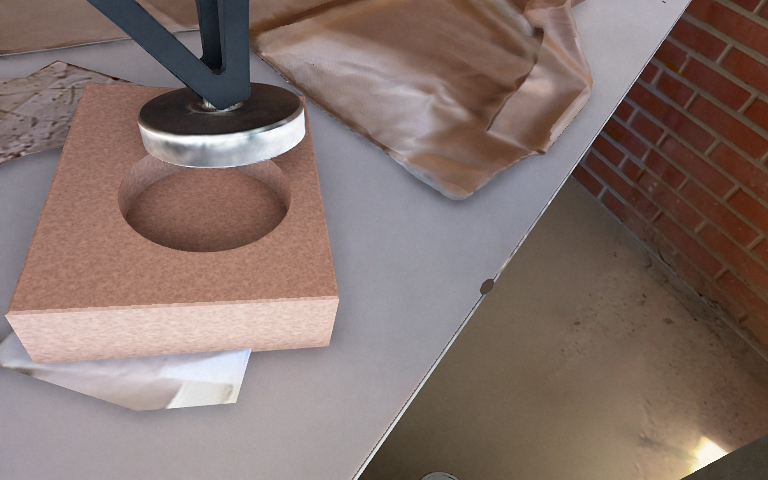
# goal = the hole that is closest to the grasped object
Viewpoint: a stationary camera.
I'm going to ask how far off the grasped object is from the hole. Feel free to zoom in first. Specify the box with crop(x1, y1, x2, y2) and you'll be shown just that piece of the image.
crop(0, 10, 380, 390)
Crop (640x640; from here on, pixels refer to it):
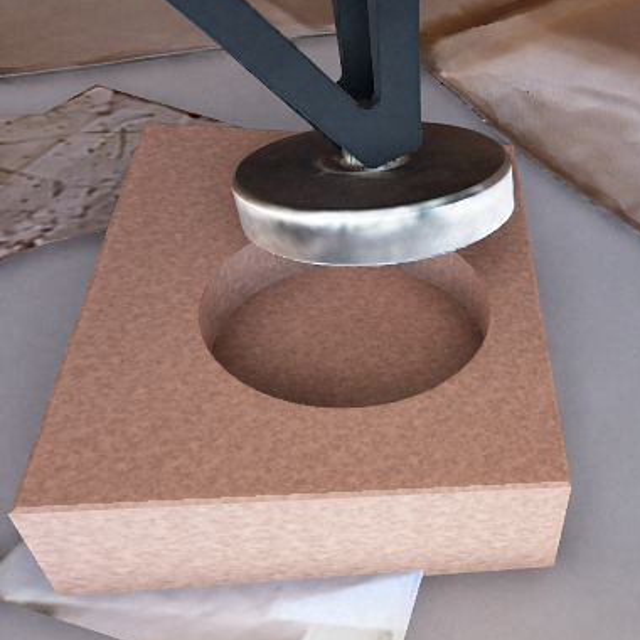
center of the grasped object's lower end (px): x=383, y=211
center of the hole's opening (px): x=351, y=304
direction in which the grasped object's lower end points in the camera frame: [-0.02, 0.83, 0.56]
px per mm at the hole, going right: 4.2
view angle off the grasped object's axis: 68.3°
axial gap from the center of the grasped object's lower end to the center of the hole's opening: 11.5 mm
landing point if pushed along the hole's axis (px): x=385, y=245
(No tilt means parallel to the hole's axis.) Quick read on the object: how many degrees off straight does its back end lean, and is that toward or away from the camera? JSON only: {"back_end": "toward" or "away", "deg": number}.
{"back_end": "away", "deg": 14.8}
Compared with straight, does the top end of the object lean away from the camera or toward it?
away
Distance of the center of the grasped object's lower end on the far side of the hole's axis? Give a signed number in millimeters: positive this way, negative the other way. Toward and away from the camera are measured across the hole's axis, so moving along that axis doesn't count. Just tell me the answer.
+23.7
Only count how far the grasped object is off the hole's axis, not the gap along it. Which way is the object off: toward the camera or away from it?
Away from the camera, 23.7 mm.
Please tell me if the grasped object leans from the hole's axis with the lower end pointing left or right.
right
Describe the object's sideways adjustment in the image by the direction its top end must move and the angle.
Right, 6.5°
